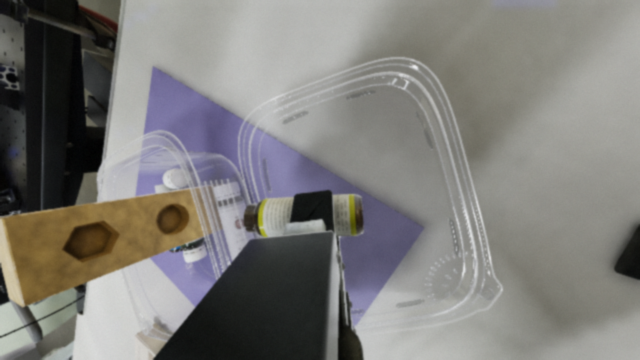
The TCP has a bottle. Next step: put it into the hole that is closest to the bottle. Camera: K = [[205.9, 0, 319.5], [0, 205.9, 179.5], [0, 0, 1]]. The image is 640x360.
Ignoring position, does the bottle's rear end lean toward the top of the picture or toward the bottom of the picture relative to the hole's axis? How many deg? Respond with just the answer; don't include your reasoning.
up, 2°
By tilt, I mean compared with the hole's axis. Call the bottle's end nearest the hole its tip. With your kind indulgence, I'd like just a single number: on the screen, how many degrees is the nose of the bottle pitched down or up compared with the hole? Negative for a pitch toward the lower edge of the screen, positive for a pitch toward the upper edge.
-2°
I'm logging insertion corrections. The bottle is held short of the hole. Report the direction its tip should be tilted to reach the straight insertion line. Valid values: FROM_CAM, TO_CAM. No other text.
FROM_CAM
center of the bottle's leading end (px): [251, 218]
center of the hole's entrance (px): [173, 219]
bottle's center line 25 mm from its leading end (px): [288, 216]
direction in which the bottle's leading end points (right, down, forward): [-0.98, 0.07, 0.18]
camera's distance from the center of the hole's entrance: 20.9 cm
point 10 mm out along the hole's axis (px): [181, 219]
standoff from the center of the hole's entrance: 84.1 mm
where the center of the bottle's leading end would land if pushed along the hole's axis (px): [173, 218]
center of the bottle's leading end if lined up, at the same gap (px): [251, 218]
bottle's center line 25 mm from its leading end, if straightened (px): [283, 218]
